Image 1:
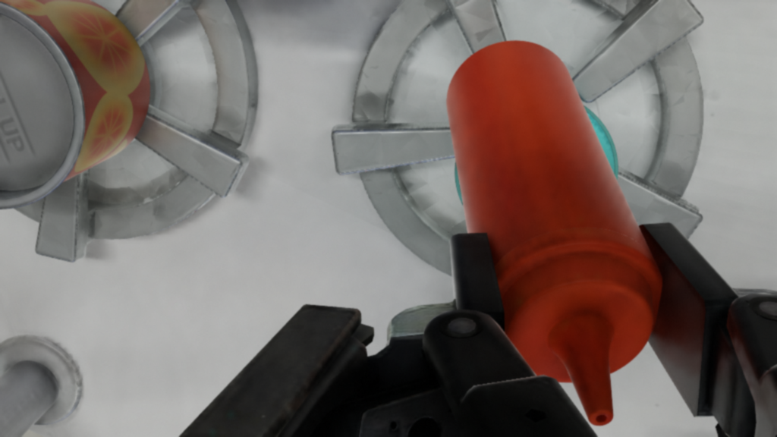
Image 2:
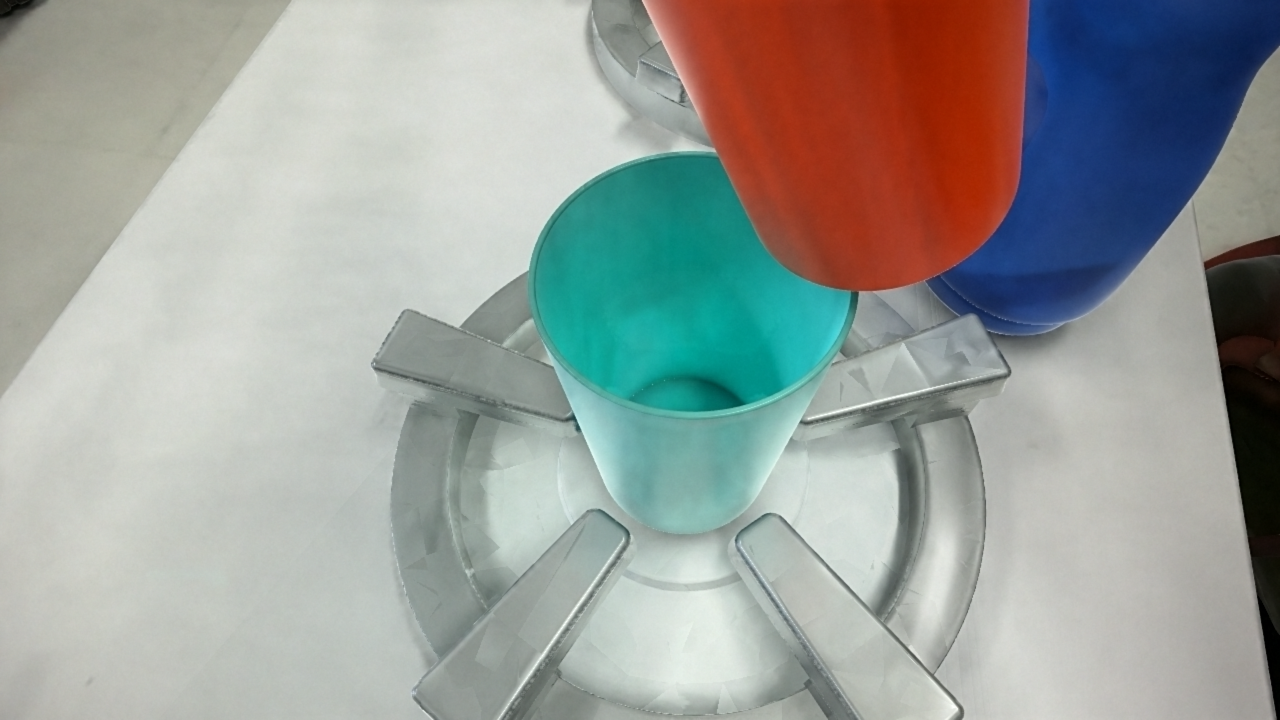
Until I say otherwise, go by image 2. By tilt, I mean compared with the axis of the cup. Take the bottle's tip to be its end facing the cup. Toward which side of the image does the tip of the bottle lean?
Right

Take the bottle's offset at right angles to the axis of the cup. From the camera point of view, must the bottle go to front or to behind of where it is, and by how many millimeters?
To front, 11 mm

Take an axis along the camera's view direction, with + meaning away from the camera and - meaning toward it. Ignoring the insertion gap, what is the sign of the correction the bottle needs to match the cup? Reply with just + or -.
-

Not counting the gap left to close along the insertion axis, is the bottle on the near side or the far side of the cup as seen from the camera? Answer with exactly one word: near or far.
far

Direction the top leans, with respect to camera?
Toward the camera.

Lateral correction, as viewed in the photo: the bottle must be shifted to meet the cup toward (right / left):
Left

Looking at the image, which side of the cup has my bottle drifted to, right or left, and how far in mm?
Right, 23 mm
